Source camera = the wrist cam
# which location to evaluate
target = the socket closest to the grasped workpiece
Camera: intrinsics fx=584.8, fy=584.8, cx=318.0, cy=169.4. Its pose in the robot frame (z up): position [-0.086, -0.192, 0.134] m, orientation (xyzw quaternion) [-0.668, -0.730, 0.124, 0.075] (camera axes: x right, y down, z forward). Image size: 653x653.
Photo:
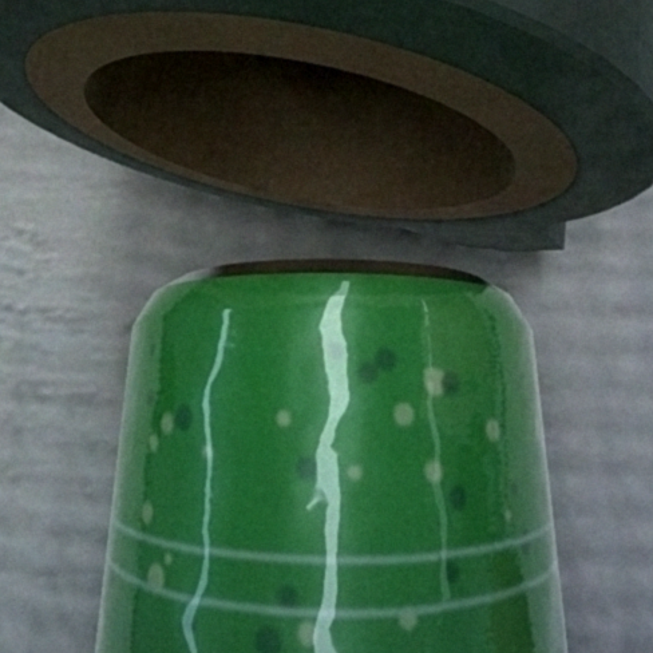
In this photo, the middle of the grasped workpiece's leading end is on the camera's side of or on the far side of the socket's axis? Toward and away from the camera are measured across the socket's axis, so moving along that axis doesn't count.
Far side

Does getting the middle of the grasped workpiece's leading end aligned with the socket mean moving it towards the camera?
Yes

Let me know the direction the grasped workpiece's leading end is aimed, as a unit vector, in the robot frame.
[-0.99, -0.09, -0.06]

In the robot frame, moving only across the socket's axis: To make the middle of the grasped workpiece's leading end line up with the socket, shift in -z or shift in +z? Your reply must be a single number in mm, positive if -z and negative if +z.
-9.4

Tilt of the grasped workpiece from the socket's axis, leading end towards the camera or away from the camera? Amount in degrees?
Away, 4.5 degrees

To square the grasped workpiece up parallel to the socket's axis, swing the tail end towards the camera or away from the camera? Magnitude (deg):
Away, 4.5 degrees

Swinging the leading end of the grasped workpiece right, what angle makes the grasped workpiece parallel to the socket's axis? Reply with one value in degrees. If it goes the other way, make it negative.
9.3

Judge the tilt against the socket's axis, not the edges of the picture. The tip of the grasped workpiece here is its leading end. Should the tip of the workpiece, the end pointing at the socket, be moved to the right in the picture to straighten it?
Yes

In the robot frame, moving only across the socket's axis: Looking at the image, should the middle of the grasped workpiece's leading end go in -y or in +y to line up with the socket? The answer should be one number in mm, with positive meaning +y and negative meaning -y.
-7.4

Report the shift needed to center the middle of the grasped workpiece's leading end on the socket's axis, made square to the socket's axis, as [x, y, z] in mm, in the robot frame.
[-0.6, -7.4, 9.4]
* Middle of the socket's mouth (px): (298, 153)
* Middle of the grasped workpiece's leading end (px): (331, 288)
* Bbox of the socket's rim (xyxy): [84, 50, 516, 208]
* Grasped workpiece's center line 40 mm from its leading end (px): (329, 602)
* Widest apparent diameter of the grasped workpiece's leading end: 338 px
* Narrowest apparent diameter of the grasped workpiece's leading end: 52 px
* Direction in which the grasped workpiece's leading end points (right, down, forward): [0.01, -0.94, 0.34]
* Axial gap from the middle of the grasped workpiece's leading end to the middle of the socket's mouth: 17.4 mm
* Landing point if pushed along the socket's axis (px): (349, 178)
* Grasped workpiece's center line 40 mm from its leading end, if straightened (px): (279, 588)
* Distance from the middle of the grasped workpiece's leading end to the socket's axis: 12.0 mm
